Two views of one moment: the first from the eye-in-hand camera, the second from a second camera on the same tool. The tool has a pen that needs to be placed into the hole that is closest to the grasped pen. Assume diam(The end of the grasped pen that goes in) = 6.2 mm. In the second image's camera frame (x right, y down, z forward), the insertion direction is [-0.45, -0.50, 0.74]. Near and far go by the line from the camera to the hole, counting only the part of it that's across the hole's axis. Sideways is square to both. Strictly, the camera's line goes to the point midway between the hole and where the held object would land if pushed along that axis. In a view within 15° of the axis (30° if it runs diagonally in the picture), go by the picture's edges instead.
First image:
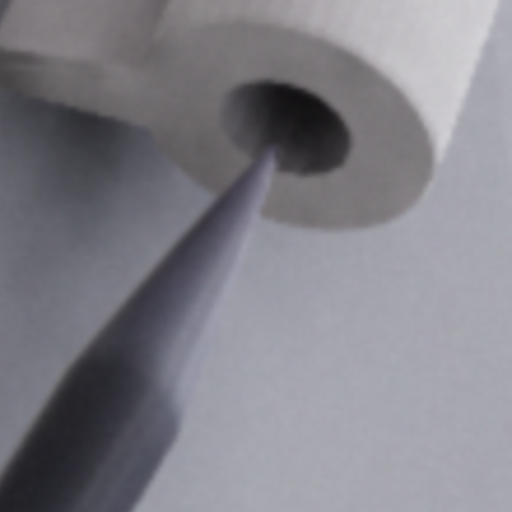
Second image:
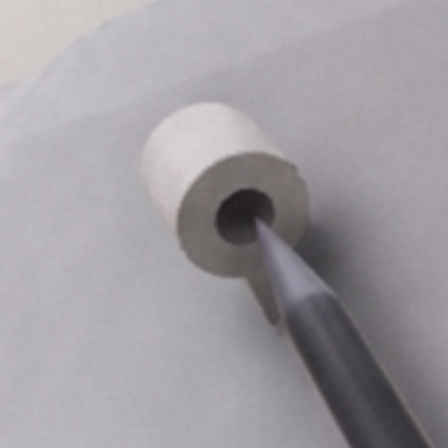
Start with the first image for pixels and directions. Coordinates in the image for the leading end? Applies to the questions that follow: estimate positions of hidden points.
(274, 148)

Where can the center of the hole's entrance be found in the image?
(284, 128)

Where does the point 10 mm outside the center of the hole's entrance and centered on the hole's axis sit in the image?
(242, 234)

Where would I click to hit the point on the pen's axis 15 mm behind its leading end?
(186, 295)

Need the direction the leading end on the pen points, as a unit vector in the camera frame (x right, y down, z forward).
[0.42, -0.66, 0.62]

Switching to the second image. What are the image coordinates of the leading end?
(256, 219)

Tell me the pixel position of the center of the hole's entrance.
(245, 217)

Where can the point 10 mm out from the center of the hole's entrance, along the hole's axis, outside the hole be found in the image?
(267, 246)

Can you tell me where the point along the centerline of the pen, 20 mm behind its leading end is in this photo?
(300, 294)

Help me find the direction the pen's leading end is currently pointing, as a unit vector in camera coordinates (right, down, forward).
[-0.41, -0.61, 0.68]

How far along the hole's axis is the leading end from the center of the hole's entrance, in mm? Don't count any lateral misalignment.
0.9 mm

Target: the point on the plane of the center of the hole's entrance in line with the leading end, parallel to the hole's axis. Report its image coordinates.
(254, 216)

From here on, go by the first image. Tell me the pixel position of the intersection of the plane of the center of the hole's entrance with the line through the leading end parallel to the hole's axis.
(277, 139)

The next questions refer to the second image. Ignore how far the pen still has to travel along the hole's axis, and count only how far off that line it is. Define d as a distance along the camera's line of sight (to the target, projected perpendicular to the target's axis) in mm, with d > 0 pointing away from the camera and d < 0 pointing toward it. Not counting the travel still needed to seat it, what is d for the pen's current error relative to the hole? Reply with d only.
1.0

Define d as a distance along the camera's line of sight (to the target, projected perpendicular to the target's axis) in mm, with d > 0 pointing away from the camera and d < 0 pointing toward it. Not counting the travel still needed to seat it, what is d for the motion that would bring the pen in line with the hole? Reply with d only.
-1.0

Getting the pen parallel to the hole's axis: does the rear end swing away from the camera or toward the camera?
toward

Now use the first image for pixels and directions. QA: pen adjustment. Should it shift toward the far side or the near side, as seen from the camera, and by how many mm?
Near side, 1.5 mm

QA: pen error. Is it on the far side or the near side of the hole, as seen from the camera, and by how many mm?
Far side, 1.5 mm
